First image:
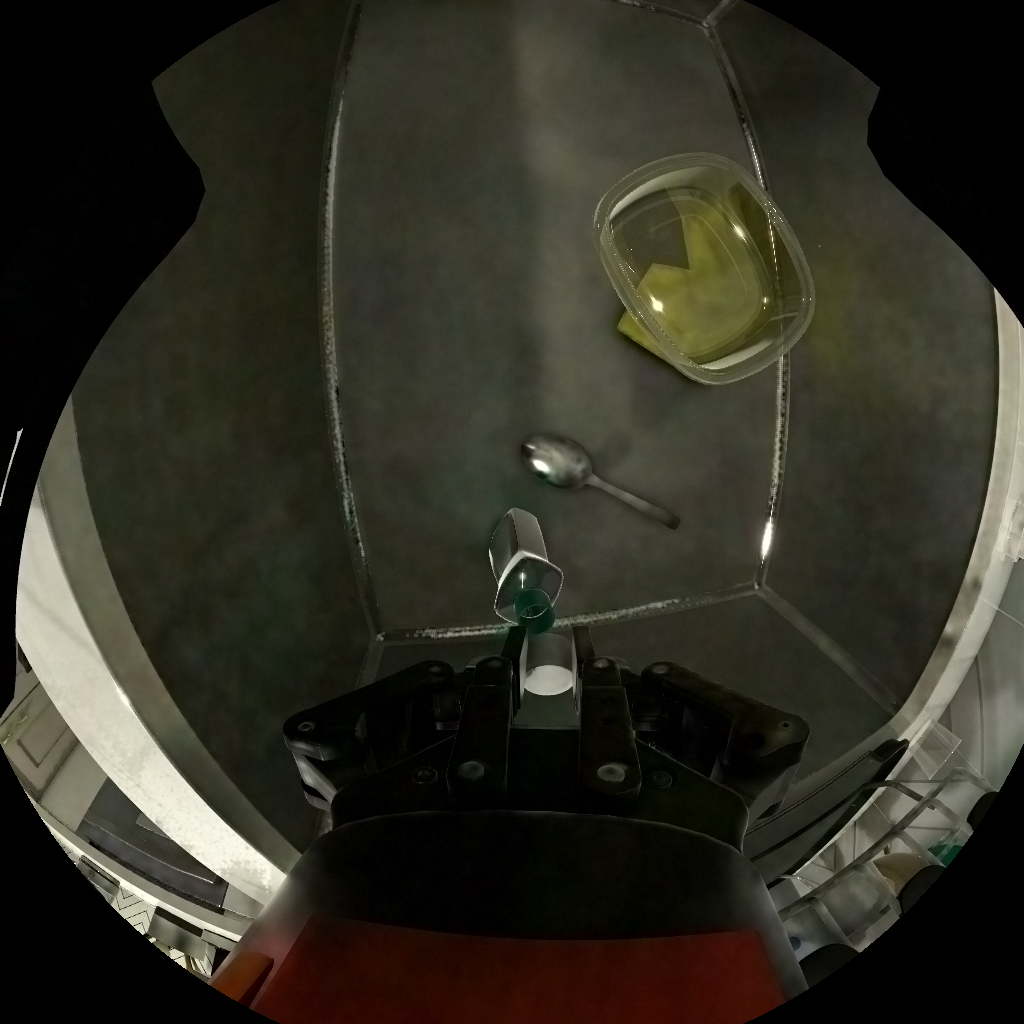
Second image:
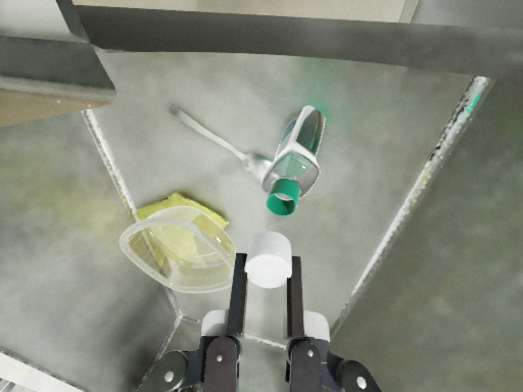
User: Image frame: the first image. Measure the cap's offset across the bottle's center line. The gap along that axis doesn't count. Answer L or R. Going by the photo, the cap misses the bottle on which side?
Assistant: R
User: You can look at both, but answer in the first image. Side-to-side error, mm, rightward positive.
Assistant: 1 mm
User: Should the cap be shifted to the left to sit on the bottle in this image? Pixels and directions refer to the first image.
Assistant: Yes
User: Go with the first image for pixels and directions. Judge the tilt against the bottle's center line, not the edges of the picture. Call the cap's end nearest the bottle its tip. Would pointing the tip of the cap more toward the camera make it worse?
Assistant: Yes
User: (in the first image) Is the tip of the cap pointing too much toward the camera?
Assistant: Yes
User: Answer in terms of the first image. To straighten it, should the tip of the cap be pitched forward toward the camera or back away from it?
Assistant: The tip should be pitched back away from the camera.
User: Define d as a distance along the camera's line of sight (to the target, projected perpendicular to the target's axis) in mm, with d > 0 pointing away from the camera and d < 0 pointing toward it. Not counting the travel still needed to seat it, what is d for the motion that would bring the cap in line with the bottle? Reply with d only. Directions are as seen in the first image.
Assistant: 4
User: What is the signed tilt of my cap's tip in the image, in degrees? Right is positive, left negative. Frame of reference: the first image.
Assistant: 11°
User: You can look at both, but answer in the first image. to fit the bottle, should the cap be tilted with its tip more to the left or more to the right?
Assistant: left
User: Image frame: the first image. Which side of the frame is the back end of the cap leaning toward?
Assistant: Left
